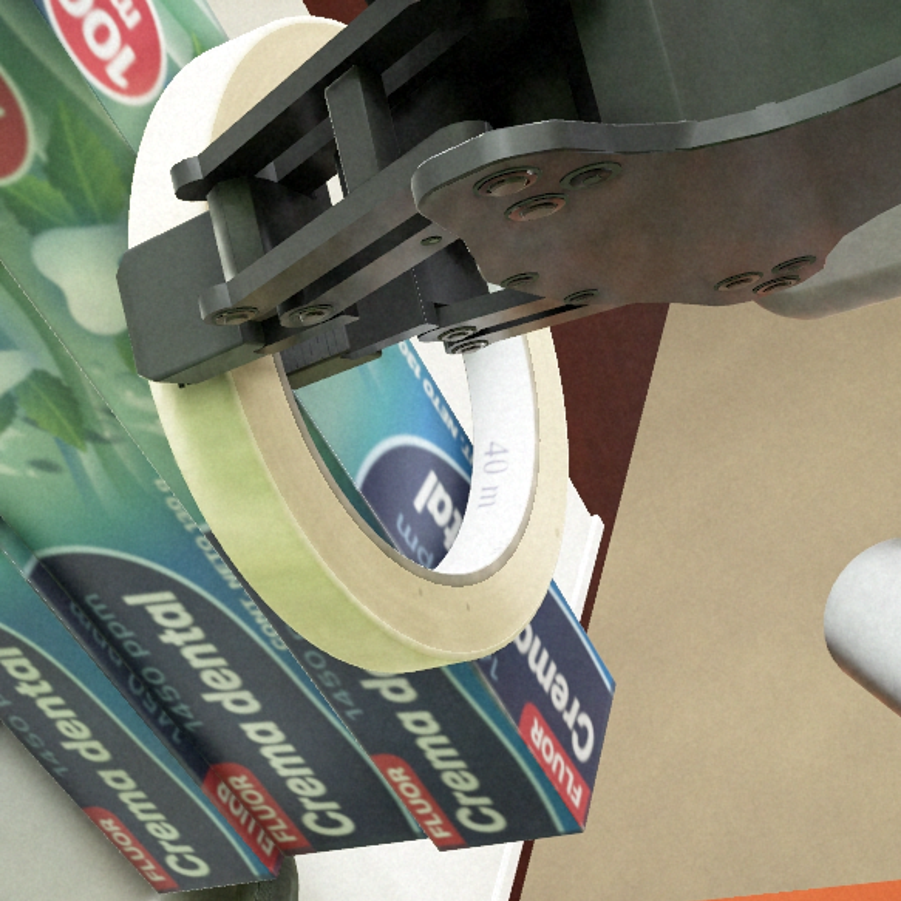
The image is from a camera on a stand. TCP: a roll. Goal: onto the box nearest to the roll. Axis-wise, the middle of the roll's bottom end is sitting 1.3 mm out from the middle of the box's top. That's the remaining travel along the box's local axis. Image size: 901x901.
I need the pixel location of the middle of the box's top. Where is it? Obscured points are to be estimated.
(384, 406)
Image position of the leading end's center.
(349, 356)
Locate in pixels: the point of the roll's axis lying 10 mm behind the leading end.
(400, 340)
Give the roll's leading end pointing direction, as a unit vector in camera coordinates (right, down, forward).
[-0.86, 0.22, 0.46]
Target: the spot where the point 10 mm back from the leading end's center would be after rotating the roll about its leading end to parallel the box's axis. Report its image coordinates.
(401, 341)
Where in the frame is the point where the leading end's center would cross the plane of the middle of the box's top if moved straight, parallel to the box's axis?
(343, 358)
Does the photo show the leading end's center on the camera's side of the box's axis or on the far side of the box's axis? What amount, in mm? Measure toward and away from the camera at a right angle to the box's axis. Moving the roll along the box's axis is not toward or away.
Camera's side, 8.4 mm
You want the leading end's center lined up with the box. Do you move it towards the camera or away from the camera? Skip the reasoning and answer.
Away
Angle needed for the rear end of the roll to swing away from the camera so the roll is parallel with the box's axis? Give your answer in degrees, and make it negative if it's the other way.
+1
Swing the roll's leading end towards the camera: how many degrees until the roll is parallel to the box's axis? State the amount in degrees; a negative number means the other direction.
+1
